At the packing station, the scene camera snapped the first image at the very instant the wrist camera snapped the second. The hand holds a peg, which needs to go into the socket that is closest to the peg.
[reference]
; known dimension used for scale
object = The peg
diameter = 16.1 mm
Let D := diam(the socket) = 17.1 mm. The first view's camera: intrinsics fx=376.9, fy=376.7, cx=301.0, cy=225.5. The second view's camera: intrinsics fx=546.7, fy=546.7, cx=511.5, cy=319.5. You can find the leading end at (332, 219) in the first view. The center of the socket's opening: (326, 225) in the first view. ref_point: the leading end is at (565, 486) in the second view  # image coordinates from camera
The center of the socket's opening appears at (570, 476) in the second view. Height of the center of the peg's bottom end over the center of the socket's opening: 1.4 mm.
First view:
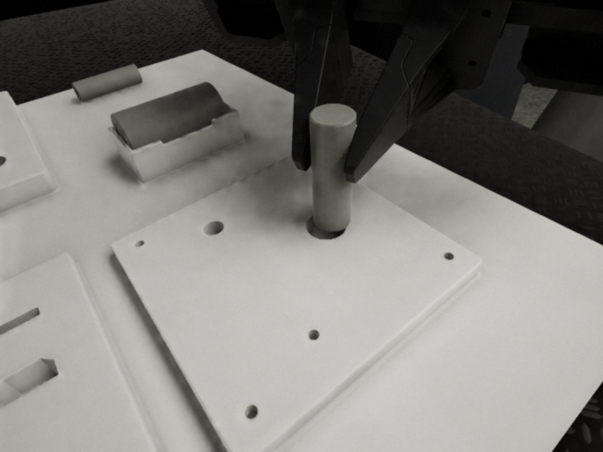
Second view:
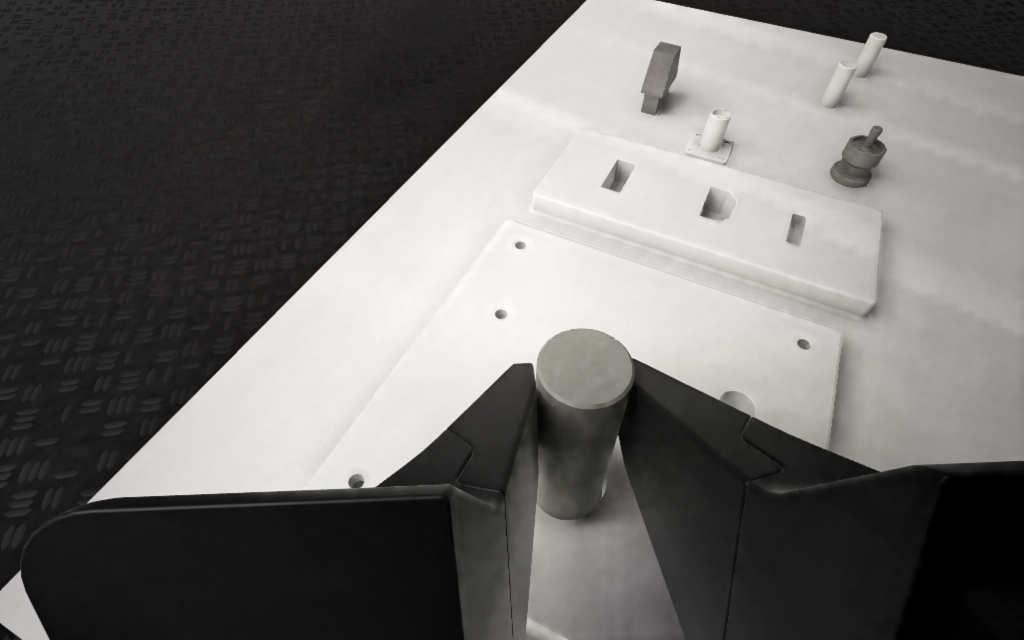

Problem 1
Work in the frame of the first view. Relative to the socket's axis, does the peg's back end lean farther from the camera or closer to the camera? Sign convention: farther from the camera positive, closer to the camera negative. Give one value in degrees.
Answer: -1

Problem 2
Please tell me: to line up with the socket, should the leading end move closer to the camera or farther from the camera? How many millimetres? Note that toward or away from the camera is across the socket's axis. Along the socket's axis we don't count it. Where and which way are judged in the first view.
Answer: 2.1 mm closer

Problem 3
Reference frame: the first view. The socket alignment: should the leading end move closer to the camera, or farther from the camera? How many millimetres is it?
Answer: 2.1 mm closer
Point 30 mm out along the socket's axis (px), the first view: (323, 167)
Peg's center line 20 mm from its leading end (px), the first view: (332, 182)
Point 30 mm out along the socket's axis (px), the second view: (586, 414)
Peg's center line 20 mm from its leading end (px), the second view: (572, 447)
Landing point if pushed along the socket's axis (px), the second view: (564, 488)
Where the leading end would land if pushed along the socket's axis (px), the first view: (332, 221)
